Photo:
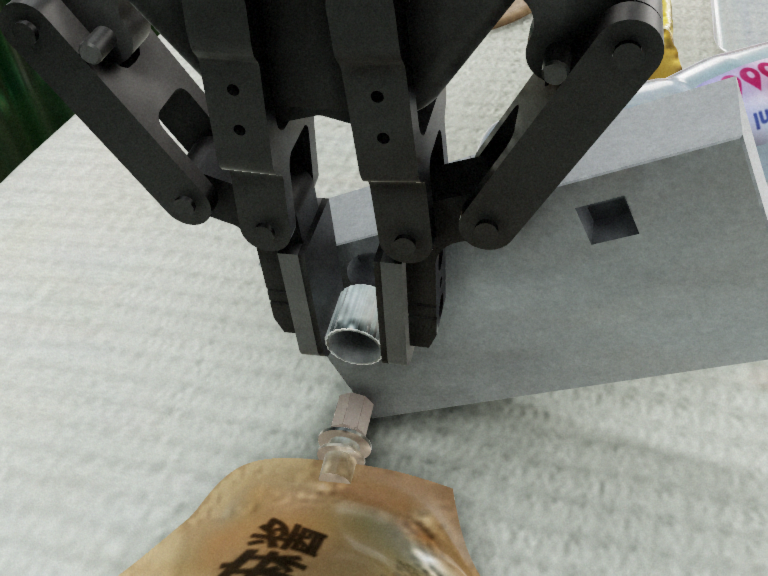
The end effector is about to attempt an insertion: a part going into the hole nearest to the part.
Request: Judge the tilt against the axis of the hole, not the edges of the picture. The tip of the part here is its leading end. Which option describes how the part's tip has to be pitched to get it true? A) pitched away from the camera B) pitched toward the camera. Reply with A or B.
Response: A

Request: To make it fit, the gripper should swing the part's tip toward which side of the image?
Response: Right
